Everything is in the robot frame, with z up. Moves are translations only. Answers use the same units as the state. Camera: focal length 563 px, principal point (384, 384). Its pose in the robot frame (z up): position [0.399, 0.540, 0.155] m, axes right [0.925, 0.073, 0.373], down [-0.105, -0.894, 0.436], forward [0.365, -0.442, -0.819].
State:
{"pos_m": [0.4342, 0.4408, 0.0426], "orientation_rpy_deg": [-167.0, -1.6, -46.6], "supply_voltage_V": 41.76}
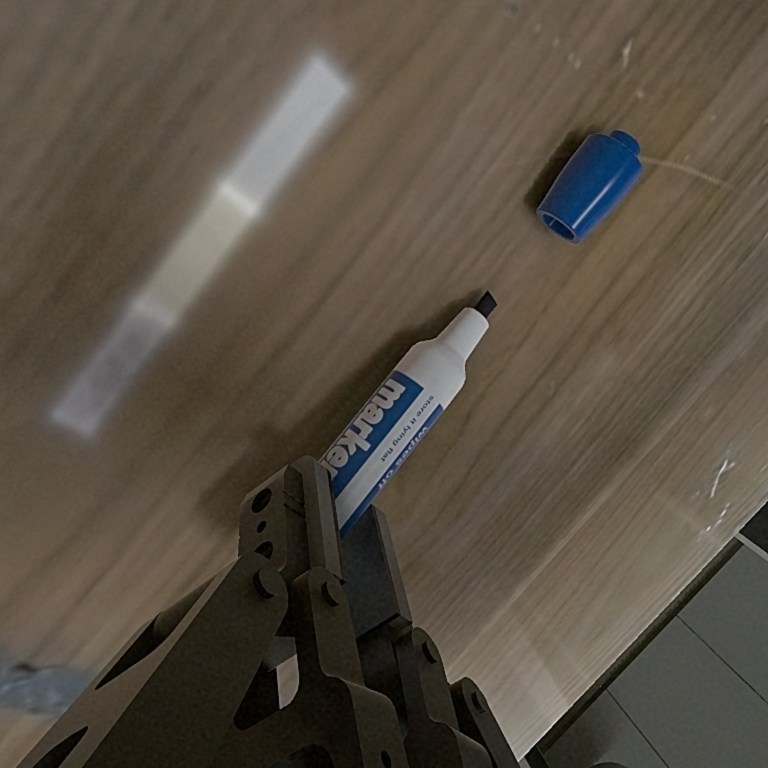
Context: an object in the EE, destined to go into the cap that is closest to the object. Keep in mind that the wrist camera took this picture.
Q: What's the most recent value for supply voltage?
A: 41.76 V
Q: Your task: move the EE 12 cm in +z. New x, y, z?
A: [0.4342, 0.4408, 0.1626]
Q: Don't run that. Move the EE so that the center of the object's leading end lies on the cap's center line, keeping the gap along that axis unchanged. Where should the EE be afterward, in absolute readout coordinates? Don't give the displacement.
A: [0.4345, 0.4406, 0.0470]
